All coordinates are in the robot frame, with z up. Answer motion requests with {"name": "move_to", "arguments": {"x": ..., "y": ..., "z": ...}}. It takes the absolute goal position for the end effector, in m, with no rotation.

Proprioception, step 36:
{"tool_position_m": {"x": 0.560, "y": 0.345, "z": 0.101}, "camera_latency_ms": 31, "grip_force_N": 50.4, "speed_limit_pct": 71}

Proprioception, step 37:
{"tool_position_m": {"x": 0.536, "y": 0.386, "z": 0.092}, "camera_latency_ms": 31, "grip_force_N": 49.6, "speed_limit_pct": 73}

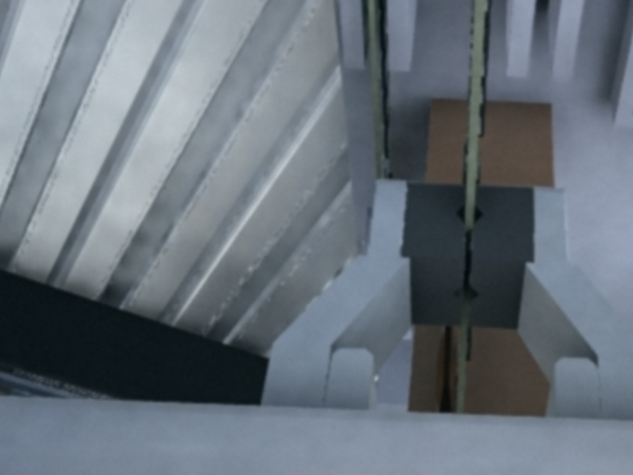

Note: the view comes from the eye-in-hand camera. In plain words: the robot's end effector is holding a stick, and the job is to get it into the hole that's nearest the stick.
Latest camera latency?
31 ms
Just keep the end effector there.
{"name": "move_to", "arguments": {"x": 0.536, "y": 0.386, "z": 0.092}}
